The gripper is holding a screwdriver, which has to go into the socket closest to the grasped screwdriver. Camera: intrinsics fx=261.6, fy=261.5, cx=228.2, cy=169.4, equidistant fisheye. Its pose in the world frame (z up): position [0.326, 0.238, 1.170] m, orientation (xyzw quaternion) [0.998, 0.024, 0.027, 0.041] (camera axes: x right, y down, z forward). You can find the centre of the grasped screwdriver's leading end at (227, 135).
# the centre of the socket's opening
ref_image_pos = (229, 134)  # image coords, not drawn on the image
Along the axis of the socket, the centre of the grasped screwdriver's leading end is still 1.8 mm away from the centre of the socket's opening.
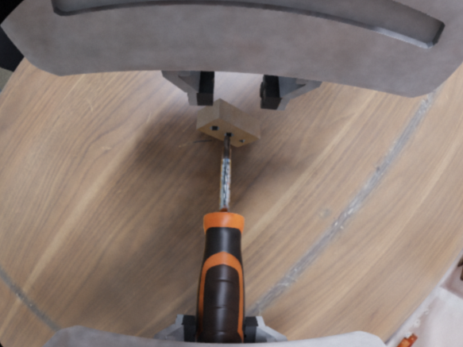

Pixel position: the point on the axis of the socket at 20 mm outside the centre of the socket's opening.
(228, 155)
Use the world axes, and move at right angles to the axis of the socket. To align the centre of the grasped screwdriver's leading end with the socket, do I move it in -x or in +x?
+x
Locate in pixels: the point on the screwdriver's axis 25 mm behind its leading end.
(226, 161)
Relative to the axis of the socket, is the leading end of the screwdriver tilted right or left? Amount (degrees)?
0°
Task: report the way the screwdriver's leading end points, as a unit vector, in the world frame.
[0.01, 0.88, -0.47]
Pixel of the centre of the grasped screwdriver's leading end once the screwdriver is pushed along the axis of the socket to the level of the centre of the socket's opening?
(227, 133)
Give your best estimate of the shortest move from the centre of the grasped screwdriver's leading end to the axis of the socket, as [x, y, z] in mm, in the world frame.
[1.7, -0.6, -1.4]
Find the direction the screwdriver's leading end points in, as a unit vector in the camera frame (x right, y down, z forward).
[0.03, -0.92, 0.39]
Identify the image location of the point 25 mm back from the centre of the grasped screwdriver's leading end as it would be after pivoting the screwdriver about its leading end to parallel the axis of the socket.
(226, 161)
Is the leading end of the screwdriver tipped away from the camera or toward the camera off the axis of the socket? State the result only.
Away
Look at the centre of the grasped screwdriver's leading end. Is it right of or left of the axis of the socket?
Left
